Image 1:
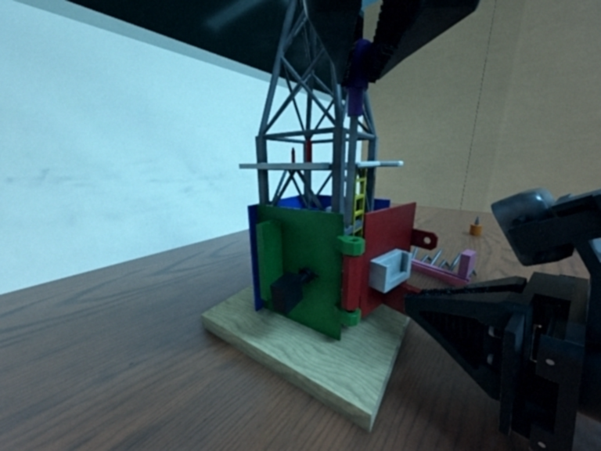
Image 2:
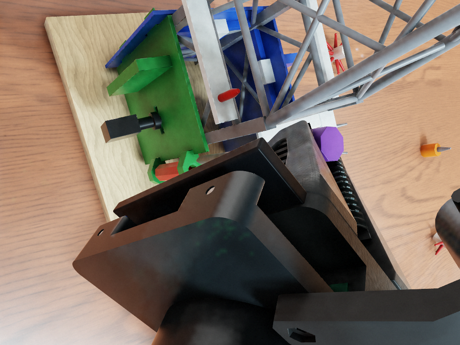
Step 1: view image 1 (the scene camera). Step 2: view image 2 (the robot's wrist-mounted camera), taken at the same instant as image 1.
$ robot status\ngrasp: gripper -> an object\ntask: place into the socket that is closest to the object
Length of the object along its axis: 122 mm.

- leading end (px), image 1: (346, 228)
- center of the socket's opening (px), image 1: (353, 239)
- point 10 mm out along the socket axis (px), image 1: (353, 227)
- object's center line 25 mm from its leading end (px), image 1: (349, 196)
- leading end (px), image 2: (197, 160)
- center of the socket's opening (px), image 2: (193, 169)
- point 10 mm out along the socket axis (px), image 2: (200, 168)
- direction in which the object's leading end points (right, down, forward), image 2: [-0.56, 0.03, 0.83]
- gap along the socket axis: 7.8 mm
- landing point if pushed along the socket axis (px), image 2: (192, 161)
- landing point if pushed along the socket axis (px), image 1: (346, 238)
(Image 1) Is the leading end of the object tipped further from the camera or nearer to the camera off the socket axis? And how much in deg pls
0°
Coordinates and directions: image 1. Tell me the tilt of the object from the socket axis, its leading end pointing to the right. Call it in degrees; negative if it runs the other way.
-1
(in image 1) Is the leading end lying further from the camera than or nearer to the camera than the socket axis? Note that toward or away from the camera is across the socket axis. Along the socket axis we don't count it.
further
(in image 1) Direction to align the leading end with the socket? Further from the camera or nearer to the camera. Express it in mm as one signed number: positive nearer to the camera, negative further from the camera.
3.0
